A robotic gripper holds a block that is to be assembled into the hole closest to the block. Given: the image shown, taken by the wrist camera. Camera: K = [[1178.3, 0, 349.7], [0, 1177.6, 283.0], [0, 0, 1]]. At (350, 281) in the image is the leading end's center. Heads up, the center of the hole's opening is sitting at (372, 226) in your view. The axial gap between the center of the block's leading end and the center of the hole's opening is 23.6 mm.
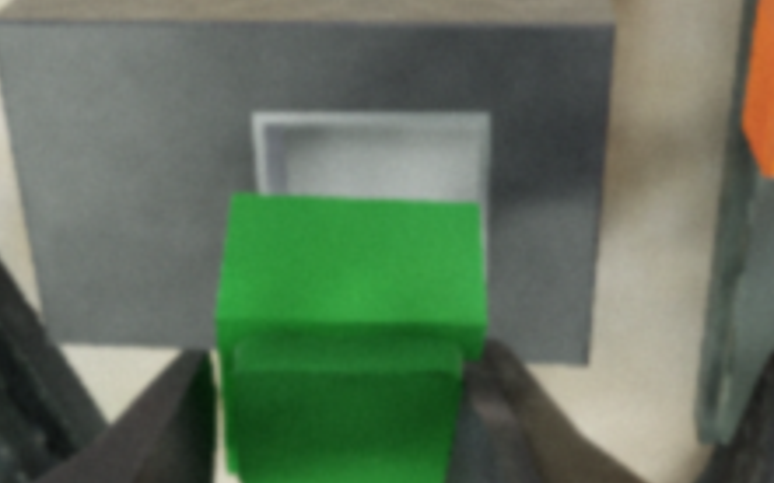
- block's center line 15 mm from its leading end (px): (349, 375)
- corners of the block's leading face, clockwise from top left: (231, 188), (479, 196), (451, 361), (239, 354)
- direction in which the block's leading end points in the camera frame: [0.01, -0.75, 0.66]
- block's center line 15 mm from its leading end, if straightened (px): (334, 344)
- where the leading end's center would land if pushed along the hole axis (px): (370, 202)
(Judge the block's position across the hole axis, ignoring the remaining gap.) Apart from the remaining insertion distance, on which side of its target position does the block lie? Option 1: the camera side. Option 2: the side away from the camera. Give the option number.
1
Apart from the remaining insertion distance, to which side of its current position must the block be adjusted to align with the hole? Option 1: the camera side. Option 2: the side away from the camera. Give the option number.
2
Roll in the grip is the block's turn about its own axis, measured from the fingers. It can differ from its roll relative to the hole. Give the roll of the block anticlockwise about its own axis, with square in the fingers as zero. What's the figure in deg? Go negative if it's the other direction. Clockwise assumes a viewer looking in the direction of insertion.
-3.0
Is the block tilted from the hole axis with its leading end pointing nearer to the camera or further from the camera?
nearer
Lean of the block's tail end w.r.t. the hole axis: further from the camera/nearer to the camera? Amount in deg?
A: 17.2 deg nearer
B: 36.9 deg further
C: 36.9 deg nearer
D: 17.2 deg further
D
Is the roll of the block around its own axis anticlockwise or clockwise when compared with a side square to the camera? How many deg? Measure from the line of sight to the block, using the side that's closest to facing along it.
2.0 deg clockwise
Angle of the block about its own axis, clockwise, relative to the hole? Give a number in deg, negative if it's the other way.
5.5
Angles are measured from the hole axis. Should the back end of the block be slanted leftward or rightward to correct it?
It should be slanted leftward.
